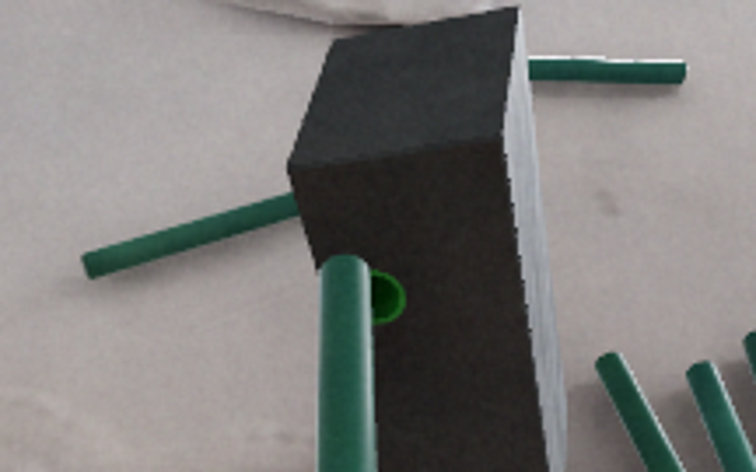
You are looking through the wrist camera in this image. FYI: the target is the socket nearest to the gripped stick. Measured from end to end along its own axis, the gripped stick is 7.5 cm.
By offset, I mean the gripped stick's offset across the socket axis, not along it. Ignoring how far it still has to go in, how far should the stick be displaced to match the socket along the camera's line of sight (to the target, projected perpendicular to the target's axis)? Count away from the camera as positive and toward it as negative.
+12.1 mm
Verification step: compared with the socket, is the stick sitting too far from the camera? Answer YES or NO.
NO
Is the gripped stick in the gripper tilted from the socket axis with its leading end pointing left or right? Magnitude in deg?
10° left
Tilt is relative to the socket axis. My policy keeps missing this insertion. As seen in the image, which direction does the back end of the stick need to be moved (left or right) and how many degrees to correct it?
Left, 10 degrees
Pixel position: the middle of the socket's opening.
(374, 297)
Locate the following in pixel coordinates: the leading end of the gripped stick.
(344, 272)
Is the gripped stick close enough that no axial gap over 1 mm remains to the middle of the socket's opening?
No
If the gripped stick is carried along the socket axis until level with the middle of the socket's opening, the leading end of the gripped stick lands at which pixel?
(364, 198)
